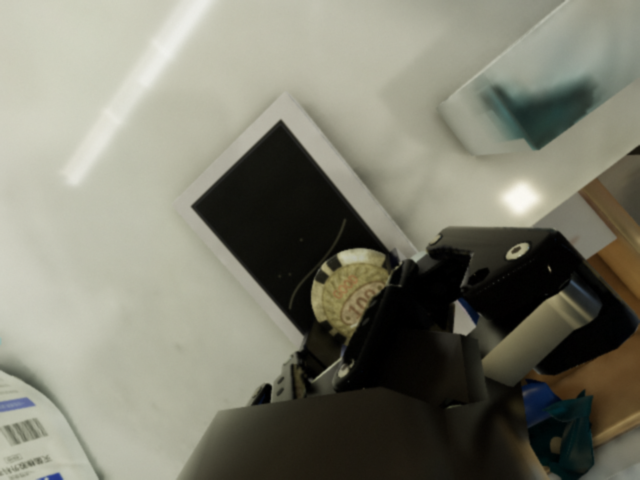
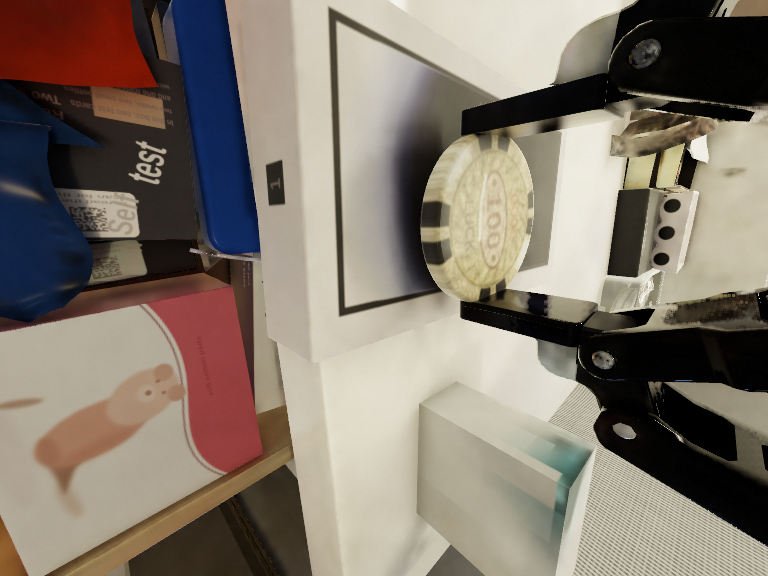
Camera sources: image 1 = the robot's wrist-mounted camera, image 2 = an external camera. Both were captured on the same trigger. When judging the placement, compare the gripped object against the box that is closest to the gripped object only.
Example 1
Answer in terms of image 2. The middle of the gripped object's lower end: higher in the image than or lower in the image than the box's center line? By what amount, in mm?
9.2 mm lower
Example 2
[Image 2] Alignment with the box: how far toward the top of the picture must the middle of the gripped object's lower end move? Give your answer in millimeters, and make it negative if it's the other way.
9.2
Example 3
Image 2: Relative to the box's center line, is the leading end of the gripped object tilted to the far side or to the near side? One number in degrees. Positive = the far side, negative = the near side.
2
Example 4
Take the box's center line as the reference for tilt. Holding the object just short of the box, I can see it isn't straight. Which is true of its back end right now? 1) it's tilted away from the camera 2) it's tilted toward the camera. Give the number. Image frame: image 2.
2
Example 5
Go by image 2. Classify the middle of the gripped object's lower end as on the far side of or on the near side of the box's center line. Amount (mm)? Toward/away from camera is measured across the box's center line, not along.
27.2 mm to the near side
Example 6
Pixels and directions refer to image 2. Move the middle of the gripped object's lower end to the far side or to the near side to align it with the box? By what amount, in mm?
27.2 mm to the far side
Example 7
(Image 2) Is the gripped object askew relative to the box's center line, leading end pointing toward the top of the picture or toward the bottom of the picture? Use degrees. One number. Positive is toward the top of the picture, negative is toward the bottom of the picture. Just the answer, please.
1
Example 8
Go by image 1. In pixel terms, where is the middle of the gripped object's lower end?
(362, 297)
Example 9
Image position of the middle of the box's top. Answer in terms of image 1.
(321, 266)
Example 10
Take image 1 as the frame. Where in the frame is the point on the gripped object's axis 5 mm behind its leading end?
(363, 301)
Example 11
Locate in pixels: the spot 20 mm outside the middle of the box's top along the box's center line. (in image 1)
(316, 277)
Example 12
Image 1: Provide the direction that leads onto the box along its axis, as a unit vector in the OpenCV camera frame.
[0.14, -0.23, 0.96]
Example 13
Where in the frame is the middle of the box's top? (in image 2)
(487, 196)
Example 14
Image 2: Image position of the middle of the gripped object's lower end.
(476, 221)
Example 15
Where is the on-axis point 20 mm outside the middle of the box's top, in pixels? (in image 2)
(535, 193)
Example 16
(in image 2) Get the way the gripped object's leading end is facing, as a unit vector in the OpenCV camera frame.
[-0.65, -0.17, 0.74]
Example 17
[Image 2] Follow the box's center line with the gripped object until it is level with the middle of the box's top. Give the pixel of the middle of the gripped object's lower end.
(449, 221)
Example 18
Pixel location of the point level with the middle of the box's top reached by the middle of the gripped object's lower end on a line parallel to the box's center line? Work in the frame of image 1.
(363, 290)
